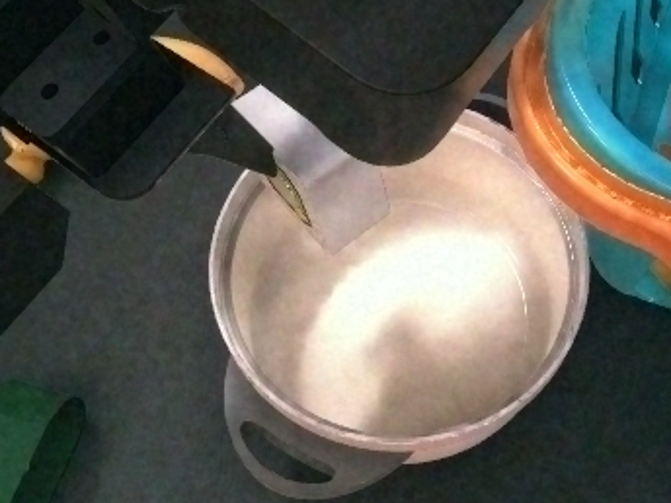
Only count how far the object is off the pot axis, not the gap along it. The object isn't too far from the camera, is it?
Yes, it is.
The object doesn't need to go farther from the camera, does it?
No, it doesn't.
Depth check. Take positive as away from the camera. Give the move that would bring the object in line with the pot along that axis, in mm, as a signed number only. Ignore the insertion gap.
-12.3
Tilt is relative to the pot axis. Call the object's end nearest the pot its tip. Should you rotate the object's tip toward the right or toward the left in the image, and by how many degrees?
Toward the left, 7°
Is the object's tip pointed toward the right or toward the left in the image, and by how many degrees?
Toward the right, 7°
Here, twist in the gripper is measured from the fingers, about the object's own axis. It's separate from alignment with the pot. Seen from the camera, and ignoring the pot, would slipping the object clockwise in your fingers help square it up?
No
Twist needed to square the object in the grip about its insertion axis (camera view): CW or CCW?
CCW
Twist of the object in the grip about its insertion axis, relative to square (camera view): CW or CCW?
CW
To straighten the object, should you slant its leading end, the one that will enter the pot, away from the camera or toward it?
away
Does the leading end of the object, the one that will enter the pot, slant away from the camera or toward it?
toward
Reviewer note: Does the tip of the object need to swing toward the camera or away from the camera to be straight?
The tip needs to swing 6° away from the camera.
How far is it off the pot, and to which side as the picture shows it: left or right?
21.4 mm to the left
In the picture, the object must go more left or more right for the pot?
More right
